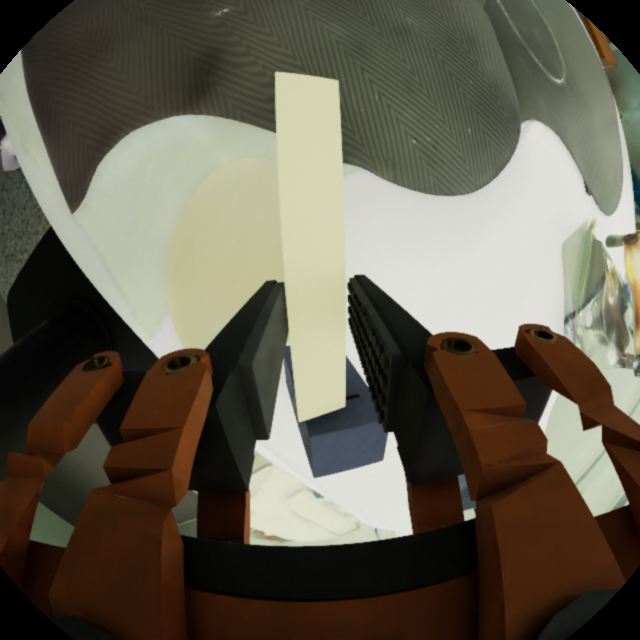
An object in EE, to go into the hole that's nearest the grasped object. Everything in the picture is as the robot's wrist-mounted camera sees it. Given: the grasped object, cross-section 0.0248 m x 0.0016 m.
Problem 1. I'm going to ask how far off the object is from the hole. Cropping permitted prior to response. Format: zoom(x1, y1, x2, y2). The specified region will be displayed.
zoom(180, 200, 460, 480)
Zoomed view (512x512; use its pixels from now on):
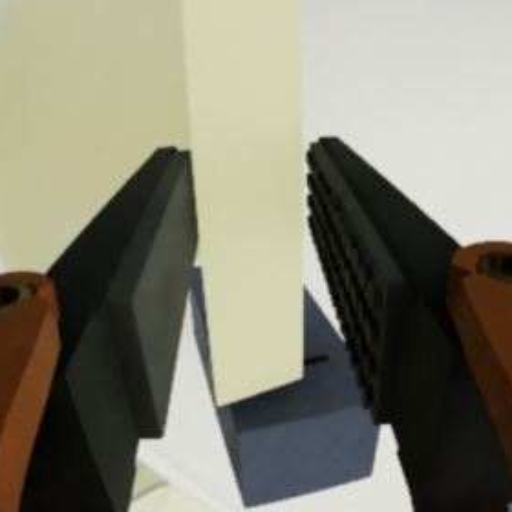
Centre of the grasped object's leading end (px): (260, 391)
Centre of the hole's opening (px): (287, 366)
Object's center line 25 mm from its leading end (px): (257, 314)
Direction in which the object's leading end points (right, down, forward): [0.04, 0.92, 0.38]
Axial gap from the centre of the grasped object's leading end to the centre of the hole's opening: 3.5 mm
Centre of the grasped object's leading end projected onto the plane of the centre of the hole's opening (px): (260, 401)
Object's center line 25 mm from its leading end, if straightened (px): (257, 314)
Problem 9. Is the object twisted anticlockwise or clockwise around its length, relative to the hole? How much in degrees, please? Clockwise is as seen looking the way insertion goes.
Anticlockwise, 11 degrees
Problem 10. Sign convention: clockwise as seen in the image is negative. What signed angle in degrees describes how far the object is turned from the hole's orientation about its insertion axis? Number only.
11
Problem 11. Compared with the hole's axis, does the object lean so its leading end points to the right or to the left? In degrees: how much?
Right, 1 degree
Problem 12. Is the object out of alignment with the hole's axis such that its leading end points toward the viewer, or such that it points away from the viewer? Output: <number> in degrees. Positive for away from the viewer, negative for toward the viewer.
0
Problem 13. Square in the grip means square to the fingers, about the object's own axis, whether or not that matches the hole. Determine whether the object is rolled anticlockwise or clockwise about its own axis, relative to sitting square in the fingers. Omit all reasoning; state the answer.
Anticlockwise
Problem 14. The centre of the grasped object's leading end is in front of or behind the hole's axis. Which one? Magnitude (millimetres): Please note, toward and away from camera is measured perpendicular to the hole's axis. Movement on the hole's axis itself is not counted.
In front, 15.0 mm
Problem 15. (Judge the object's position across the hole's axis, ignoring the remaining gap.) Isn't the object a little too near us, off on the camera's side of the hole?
Yes
